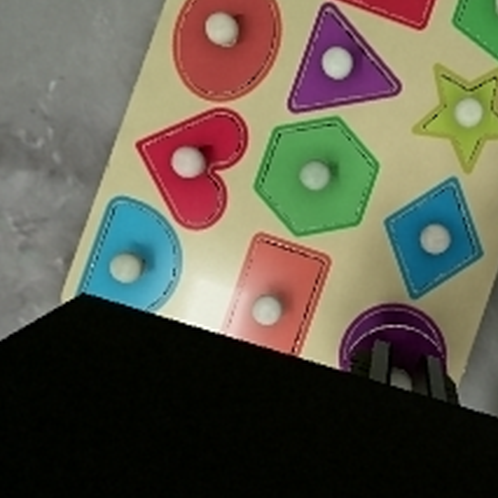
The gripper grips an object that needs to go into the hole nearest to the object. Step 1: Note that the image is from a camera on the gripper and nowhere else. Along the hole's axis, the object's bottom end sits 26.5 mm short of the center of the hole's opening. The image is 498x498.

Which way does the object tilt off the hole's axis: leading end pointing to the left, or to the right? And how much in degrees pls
right, 1.3 degrees

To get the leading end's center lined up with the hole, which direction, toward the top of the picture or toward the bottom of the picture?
up

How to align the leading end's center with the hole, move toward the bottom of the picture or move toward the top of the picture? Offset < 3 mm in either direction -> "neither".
neither

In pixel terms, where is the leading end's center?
(394, 376)

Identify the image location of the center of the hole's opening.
(393, 357)

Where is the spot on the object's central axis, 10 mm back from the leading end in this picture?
(395, 385)

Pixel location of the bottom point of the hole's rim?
(393, 405)

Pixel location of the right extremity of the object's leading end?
(447, 376)

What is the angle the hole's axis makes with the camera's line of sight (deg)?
12.7 degrees

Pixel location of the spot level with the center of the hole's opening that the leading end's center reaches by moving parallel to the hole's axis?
(391, 361)

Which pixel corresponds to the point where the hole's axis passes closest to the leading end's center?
(396, 371)
